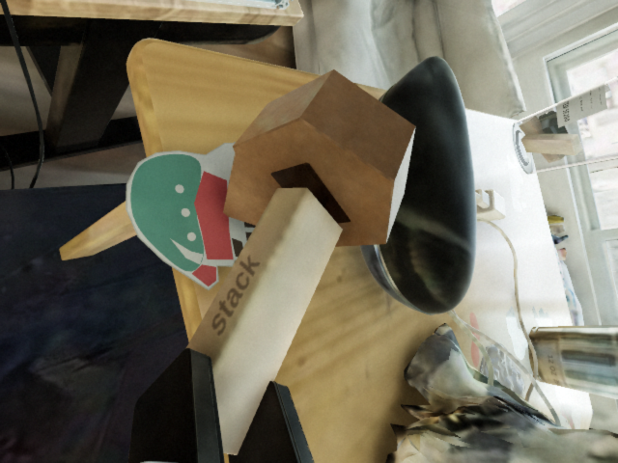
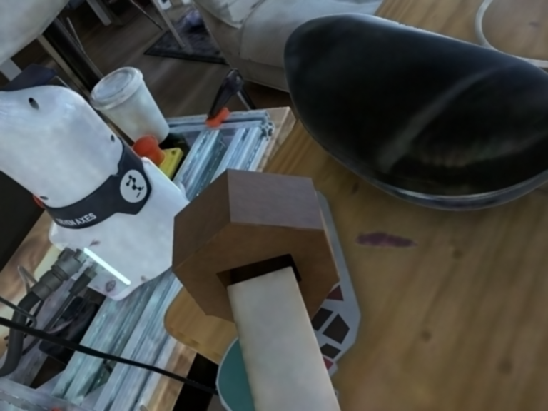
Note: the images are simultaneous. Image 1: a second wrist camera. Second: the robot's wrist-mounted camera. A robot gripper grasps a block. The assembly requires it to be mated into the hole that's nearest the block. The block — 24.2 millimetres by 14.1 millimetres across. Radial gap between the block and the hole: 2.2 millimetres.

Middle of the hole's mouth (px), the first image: (311, 197)
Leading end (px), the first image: (311, 209)
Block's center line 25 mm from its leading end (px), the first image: (278, 272)
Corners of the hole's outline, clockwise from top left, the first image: (269, 173), (308, 161), (351, 221), (313, 226)
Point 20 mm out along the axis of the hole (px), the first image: (287, 241)
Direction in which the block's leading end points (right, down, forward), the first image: [0.42, -0.84, 0.36]
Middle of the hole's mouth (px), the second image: (260, 277)
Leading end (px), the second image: (262, 284)
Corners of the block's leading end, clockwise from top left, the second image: (226, 285), (291, 265), (295, 283), (234, 303)
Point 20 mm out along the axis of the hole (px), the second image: (265, 324)
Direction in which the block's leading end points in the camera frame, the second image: [-0.26, -0.75, 0.61]
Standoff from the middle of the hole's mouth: 4.9 mm
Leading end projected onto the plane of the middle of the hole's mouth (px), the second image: (260, 273)
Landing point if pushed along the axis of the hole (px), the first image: (316, 198)

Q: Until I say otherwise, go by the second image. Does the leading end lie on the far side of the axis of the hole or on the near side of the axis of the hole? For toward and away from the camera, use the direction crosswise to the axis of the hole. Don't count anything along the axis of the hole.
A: Near side

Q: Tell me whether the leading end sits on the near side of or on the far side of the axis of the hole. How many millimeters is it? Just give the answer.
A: 2.1 mm to the near side

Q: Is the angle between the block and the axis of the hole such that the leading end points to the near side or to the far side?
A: Near side

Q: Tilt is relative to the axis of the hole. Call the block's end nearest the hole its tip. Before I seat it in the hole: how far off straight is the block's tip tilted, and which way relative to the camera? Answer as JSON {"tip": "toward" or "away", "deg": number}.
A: {"tip": "toward", "deg": 5}

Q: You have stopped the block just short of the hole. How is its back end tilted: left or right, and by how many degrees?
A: Right, 8°

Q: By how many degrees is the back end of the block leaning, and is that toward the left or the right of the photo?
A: 8°, toward the right.

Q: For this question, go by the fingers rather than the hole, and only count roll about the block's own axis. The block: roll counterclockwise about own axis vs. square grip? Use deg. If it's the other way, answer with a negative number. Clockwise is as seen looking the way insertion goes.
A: -9

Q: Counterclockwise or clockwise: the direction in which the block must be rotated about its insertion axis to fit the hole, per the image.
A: counterclockwise

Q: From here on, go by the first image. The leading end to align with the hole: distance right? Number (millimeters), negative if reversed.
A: -1.9
